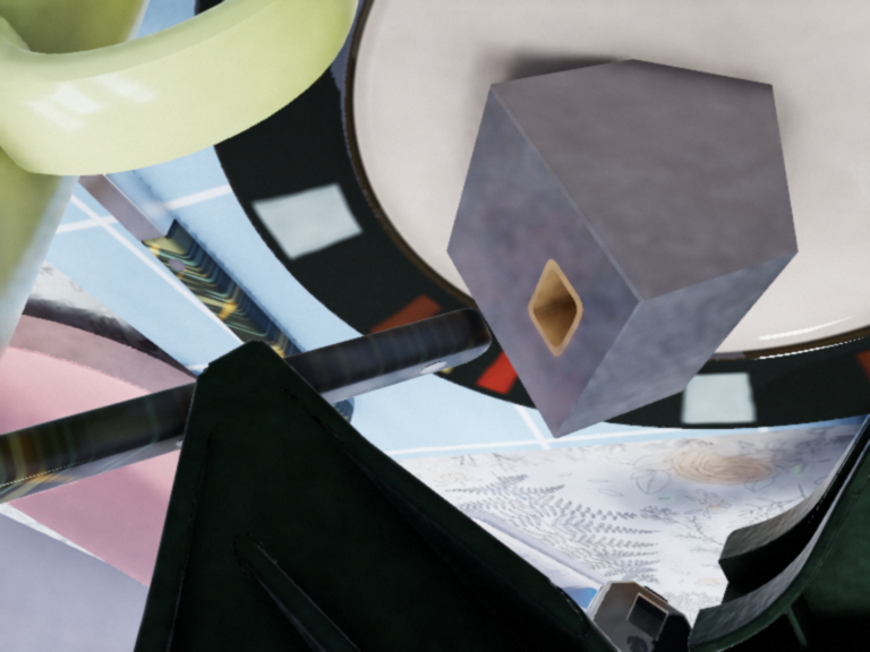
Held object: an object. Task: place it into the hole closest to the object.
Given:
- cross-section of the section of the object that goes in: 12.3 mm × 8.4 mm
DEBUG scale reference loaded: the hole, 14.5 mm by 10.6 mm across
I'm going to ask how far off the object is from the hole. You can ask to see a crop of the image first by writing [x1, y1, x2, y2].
[290, 170, 640, 520]
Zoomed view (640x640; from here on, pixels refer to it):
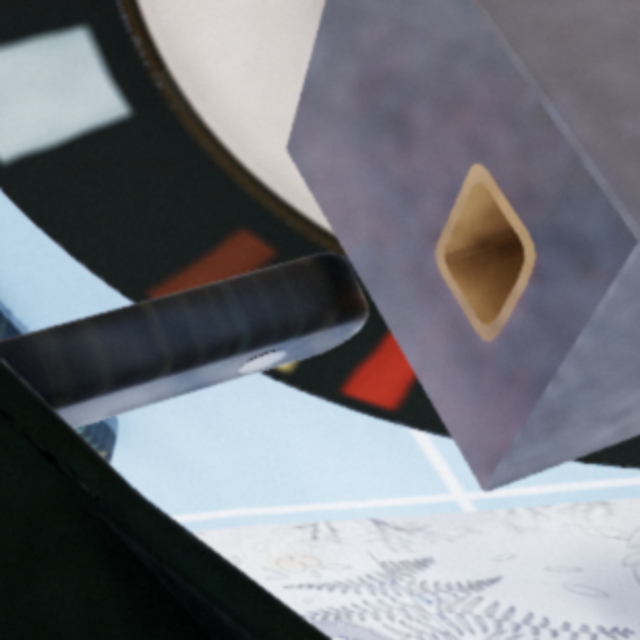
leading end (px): [352, 295]
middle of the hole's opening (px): [483, 256]
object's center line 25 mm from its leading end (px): [144, 355]
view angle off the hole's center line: 60°
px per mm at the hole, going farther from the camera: 4.9
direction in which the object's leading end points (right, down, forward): [0.88, -0.24, 0.41]

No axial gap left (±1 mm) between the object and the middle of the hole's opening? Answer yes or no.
no
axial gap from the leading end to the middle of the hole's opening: 9 mm
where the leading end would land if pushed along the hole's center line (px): [425, 272]
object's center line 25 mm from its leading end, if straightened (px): [141, 360]

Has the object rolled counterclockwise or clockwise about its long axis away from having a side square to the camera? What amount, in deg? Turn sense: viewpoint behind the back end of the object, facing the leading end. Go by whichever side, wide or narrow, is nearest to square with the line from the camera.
counterclockwise, 16°

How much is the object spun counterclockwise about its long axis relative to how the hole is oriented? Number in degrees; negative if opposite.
-13

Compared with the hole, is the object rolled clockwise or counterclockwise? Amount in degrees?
clockwise, 13°

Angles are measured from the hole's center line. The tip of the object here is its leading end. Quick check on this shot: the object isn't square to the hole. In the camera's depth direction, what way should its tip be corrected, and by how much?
Toward the camera, 3°

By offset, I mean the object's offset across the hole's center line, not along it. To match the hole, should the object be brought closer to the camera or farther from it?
Closer

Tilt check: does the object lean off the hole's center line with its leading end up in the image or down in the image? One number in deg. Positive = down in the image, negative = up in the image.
1
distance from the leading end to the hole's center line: 13 mm
